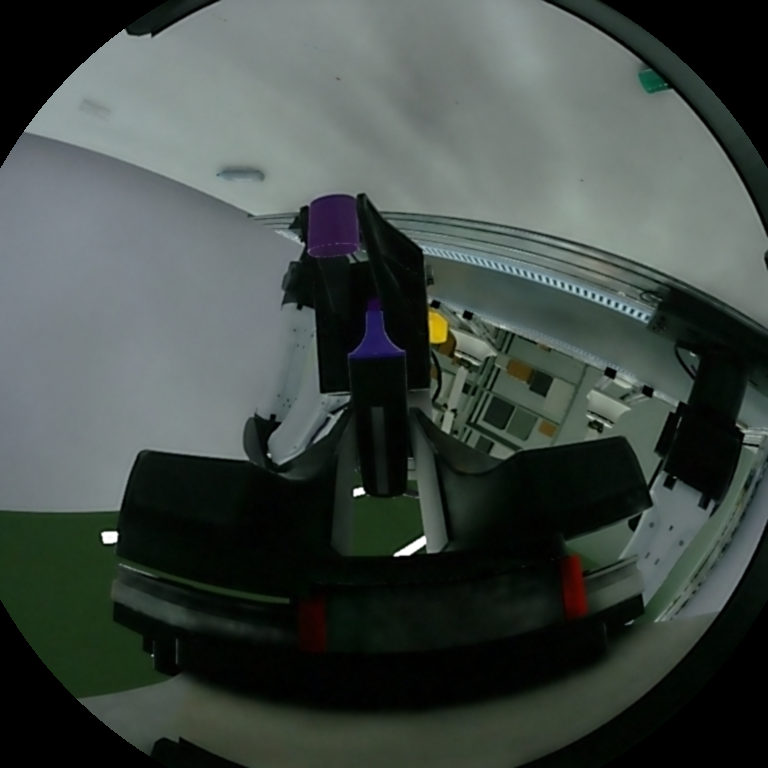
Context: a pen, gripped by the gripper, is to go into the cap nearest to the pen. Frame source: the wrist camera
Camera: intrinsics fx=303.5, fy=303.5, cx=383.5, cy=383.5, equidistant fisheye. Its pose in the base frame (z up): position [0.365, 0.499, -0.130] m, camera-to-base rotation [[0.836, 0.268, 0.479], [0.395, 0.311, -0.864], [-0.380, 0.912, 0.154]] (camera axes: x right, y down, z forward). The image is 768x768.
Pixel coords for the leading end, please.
[373, 297]

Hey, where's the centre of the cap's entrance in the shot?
[333, 250]

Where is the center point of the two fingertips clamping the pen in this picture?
[380, 403]

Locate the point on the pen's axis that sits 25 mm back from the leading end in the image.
[376, 350]

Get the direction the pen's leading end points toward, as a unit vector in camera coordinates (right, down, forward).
[-0.05, -0.98, -0.17]

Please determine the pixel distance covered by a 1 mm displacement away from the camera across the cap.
0.8

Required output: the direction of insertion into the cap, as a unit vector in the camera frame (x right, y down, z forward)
[-0.05, -1.00, -0.03]

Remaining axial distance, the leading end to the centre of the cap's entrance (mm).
29 mm

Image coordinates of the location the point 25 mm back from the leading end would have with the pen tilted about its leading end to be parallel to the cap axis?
[376, 350]

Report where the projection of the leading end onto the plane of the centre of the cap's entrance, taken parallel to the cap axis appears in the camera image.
[371, 243]

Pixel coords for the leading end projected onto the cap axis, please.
[334, 302]

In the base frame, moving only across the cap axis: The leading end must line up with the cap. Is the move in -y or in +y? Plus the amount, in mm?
12 mm -y

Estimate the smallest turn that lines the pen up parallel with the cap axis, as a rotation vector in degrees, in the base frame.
[-7, -3, 4]

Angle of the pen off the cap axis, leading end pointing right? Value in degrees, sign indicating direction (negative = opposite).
-1

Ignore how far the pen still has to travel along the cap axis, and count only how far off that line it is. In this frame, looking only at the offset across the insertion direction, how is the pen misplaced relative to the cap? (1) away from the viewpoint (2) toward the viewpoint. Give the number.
2

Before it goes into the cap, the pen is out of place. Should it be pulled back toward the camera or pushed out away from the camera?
Pushed out

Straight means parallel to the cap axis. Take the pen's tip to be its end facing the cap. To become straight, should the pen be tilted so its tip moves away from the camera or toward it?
It should be tilted so its tip moves away from the camera.

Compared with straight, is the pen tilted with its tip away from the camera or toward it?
It's tilted with its tip toward the camera.

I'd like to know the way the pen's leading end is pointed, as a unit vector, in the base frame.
[-0.39, -0.18, -0.90]

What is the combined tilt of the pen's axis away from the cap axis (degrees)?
8
